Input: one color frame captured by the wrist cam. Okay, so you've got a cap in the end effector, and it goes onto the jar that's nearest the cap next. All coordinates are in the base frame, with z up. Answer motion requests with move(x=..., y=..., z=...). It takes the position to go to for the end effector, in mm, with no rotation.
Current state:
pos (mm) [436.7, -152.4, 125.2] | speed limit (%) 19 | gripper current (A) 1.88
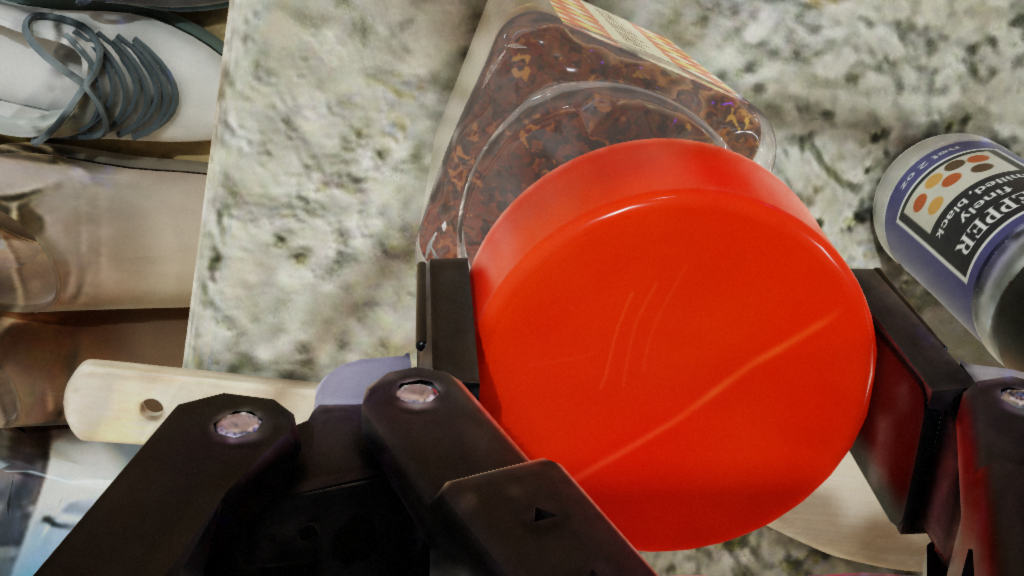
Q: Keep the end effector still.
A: move(x=436.7, y=-152.4, z=125.2)
